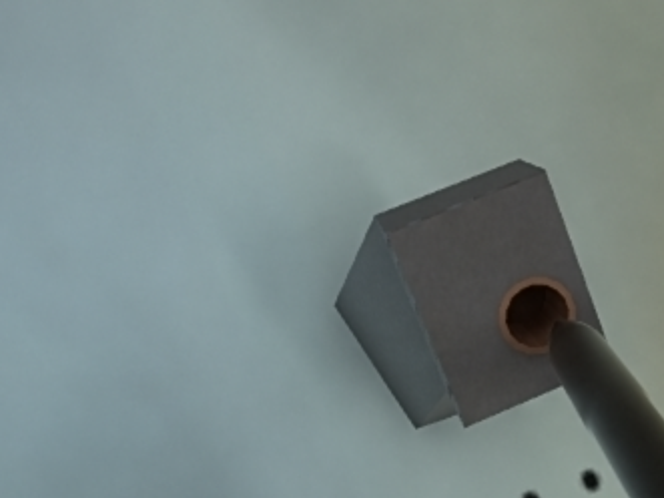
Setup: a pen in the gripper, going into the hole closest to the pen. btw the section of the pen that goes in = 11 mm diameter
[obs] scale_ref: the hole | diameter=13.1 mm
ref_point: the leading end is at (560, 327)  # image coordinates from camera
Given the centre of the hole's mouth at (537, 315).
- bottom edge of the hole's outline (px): (537, 347)
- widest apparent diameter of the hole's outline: 66 px
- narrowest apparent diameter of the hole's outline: 61 px
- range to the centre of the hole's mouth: 21.6 cm
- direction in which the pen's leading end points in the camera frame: [-0.21, -0.25, 0.95]
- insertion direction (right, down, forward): [-0.26, -0.20, 0.95]
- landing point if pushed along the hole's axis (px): (559, 325)

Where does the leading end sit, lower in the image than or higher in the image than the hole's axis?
lower

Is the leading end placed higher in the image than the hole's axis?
no

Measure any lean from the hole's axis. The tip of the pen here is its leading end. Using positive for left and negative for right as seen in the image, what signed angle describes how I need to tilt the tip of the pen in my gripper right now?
3°

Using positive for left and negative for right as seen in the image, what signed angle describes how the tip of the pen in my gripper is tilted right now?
-3°

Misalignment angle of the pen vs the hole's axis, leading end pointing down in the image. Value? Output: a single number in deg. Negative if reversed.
-3

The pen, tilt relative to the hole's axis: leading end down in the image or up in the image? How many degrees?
up, 3°
